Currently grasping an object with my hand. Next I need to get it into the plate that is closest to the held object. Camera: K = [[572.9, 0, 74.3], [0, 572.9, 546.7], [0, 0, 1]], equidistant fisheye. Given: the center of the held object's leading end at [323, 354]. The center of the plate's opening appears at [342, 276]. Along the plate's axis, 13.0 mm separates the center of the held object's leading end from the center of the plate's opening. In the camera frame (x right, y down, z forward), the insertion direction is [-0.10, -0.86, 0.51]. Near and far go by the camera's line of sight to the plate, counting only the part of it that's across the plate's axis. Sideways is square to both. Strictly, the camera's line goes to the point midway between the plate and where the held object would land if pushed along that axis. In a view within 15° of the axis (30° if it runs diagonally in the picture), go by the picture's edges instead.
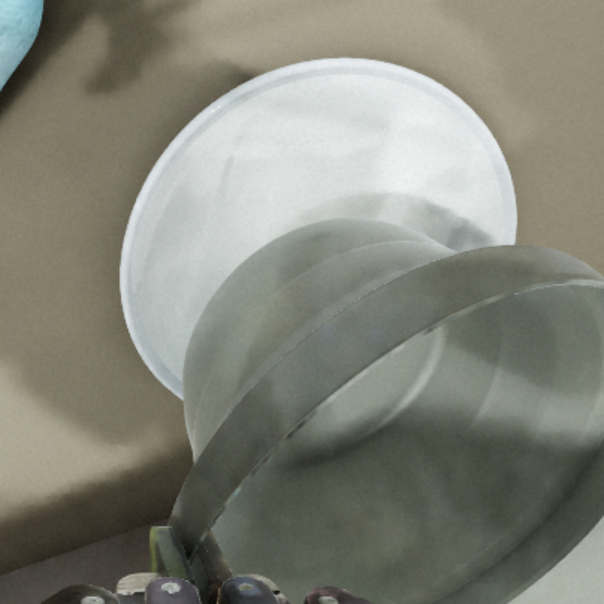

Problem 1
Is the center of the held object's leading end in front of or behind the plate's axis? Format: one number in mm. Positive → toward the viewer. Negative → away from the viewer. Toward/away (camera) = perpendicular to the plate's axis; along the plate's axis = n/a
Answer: -23.8
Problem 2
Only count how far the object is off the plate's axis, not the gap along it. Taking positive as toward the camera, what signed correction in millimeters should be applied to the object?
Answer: +23.8 mm
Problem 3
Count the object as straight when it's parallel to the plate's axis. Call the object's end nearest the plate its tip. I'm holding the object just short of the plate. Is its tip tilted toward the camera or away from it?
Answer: Away from the camera.
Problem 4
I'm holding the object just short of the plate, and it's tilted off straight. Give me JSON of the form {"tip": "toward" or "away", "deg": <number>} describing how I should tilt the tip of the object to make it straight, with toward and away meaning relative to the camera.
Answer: {"tip": "toward", "deg": 2}
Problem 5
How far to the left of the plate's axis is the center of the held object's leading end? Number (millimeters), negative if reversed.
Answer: +28.2
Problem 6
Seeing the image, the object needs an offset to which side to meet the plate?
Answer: The right
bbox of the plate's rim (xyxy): [132, 69, 511, 420]
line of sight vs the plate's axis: 43 deg
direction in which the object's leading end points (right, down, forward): [-0.16, -0.78, 0.60]
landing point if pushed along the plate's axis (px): [313, 336]
